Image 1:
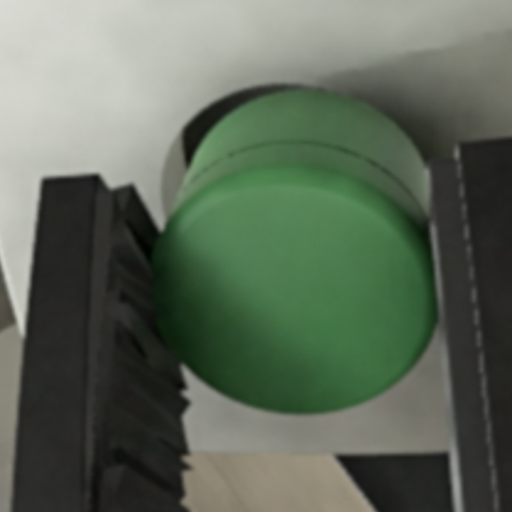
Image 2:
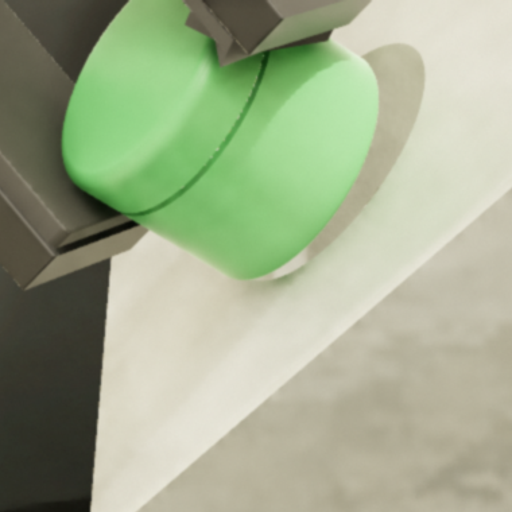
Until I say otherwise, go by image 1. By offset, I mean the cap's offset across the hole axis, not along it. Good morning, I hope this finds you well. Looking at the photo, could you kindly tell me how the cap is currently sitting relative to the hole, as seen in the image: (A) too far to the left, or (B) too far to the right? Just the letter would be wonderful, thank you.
B
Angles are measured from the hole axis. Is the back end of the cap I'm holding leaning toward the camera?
Yes.
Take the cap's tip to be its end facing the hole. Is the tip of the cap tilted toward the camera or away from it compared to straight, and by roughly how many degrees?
Away from the camera, 6°
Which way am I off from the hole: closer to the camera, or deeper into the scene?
Closer to the camera.
